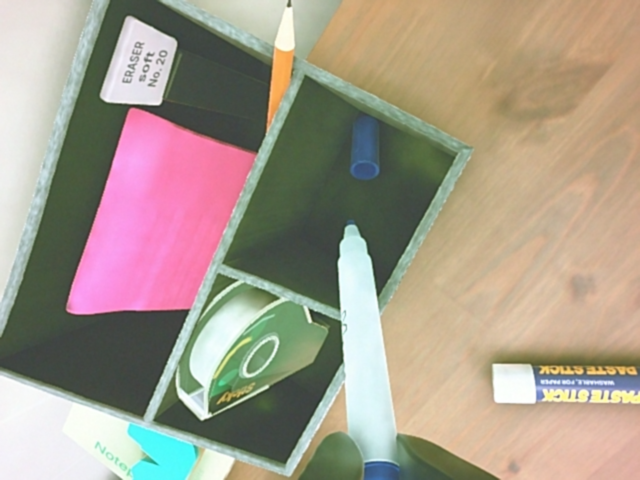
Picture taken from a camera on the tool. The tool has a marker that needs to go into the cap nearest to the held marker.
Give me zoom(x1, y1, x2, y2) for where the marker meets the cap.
zoom(270, 150, 420, 300)
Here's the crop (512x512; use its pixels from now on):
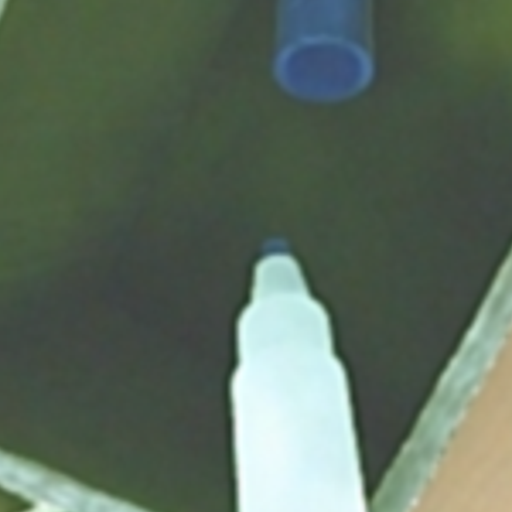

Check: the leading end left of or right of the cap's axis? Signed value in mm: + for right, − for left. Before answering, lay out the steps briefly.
Leading end at (274,246), cap at (323,70)
Gap along the axis ≈ 32.9 mm
Pushed straight in, it lands at (283,71)
Its miss has a component of 39.3 px left
Scale that way ≈ 6.52 px/mm
Offset = 39.3 / 6.52 = 6.0 mm
Final answer: -6.0

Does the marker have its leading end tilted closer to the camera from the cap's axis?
No
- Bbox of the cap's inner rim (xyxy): [283, 43, 363, 96]
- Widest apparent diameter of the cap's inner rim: 80 px
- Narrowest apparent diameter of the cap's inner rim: 53 px
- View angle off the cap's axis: 49°
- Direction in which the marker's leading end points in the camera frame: [-0.01, -0.64, 0.77]
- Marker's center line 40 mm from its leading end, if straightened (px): (262,499)
